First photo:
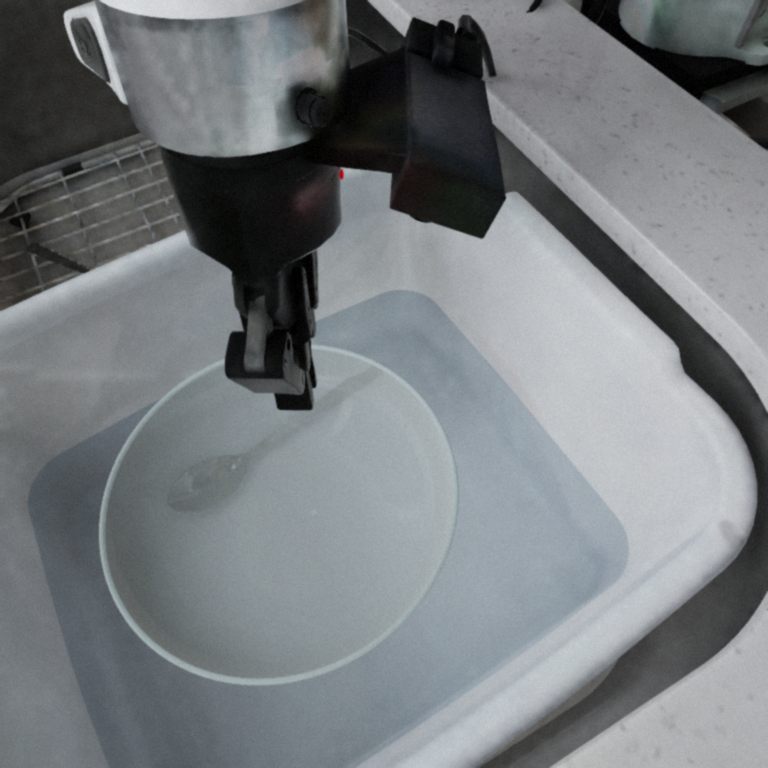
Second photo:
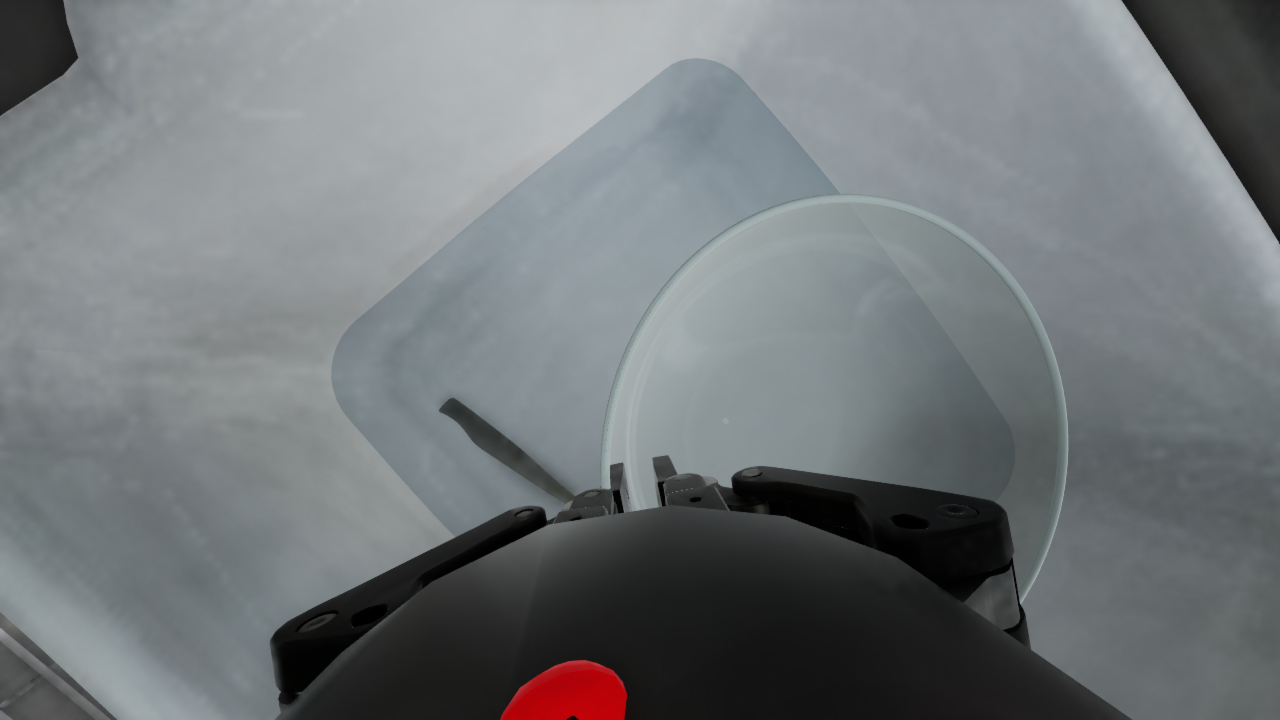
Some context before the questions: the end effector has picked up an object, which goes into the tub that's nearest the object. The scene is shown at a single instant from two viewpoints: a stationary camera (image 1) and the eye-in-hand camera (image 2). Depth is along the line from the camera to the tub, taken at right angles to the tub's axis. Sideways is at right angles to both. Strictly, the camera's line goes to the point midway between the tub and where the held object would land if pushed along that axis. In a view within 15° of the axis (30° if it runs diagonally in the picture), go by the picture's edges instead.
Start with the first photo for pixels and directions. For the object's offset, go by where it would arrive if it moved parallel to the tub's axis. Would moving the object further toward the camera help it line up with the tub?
No

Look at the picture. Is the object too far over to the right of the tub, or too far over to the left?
left

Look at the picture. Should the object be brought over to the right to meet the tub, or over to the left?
right

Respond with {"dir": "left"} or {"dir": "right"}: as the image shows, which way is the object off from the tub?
{"dir": "left"}
